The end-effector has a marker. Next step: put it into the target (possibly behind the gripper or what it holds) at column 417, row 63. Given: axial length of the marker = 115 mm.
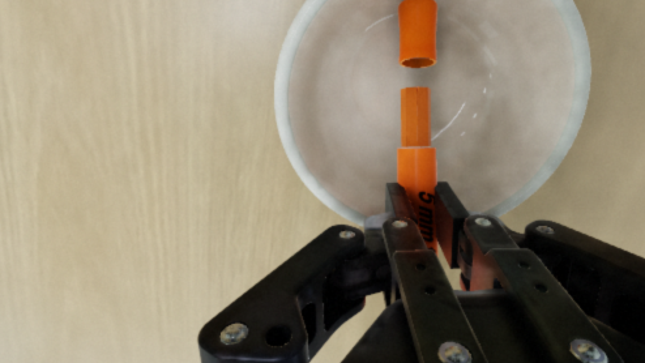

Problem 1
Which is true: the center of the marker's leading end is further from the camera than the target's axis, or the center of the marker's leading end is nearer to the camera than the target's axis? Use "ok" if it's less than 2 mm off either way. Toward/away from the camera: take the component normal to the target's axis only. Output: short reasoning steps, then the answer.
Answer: Leading end at (415, 88), target at (417, 63)
Gap along the axis ≈ 13.5 mm
Pushed straight in, it lands at (415, 59)
Its miss has a component of 3.1 px nearer to the camera
Scale that way ≈ 0.64 px/mm
Offset = 3.1 / 0.64 = 4.8 mm
Answer: Nearer

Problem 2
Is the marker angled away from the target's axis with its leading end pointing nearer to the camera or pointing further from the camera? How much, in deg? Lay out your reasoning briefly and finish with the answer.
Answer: If it were straight, the marker would be seen about 77° from end-on
It's seen about 82° from end-on
Its rear end leans 82 - 77 = 5° further from the camera, so its leading end points nearer to the camera
Answer: 5 degrees nearer

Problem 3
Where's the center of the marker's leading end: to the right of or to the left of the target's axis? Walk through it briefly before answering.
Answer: Leading end at (415, 88), target at (417, 63)
Gap along the axis ≈ 13.5 mm
Pushed straight in, it lands at (415, 59)
Its miss has a component of 2.1 px to the left
Scale that way ≈ 2.18 px/mm
Offset = 2.1 / 2.18 = 1.0 mm
Answer: Left

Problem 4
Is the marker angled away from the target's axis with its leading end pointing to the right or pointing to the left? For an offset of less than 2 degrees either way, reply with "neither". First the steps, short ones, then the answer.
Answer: Leading end at (415, 88)
50 mm back along its center line: (417, 198)
If it were straight, that would be at (415, 199)
The difference has a component of 1.7 px to the right
At about 2.25 px/mm, that's 1.7 / 2.25 = 0.8 mm
Its rear end leans asin(0.8 / 50) = 1° that way, so its leading end points to the left
Answer: neither

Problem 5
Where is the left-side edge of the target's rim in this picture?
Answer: (401, 63)

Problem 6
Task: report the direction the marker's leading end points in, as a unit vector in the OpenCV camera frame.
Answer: [-0.02, -1.00, -0.01]

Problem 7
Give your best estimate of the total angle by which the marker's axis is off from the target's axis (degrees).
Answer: 5

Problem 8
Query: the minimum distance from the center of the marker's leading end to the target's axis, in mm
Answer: 4.9
